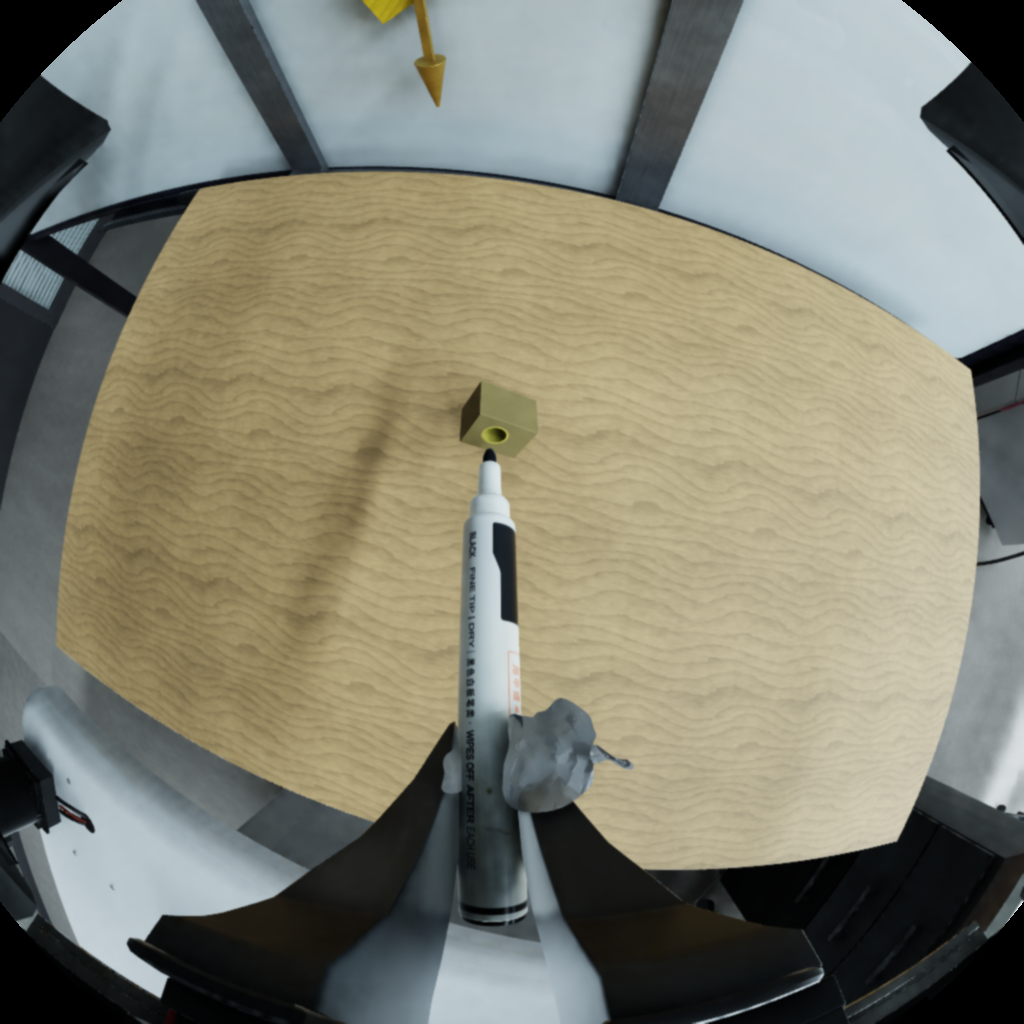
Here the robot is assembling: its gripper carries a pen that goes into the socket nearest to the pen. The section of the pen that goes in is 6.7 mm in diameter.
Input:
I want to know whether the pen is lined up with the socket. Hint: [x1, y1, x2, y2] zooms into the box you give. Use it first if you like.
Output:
[410, 400, 550, 540]
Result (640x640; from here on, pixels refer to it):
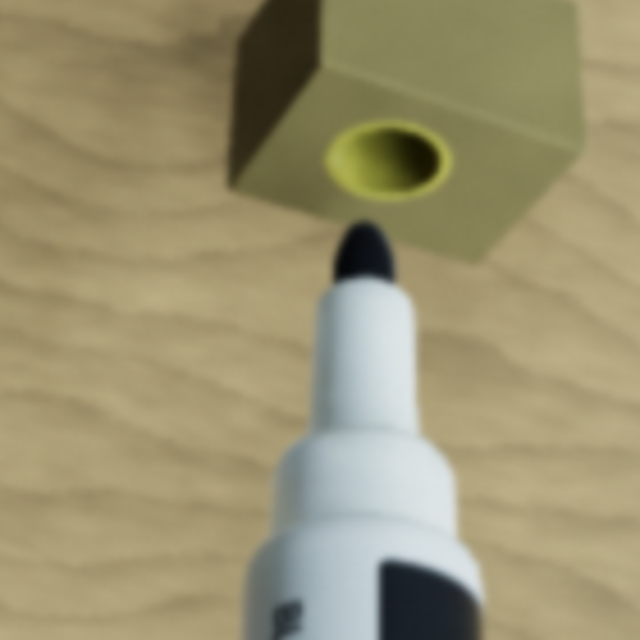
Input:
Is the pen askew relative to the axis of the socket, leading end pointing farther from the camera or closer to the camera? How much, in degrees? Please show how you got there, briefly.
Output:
If it were straight, the pen would be seen about 53° from end-on
It's seen about 50° from end-on
Its tail end leans 53 - 50 = 3° closer to the camera, so its leading end points farther from the camera
=> Farther, 3°
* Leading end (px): (364, 225)
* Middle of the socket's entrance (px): (388, 161)
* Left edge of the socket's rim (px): (335, 160)
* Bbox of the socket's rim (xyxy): [335, 128, 441, 193]
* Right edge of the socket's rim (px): (441, 162)
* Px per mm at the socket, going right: 14.1
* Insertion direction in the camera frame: [-0.01, -0.88, 0.48]
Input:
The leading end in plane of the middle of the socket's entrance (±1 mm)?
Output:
No
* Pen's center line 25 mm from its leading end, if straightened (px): (359, 546)
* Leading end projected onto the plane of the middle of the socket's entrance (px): (366, 159)
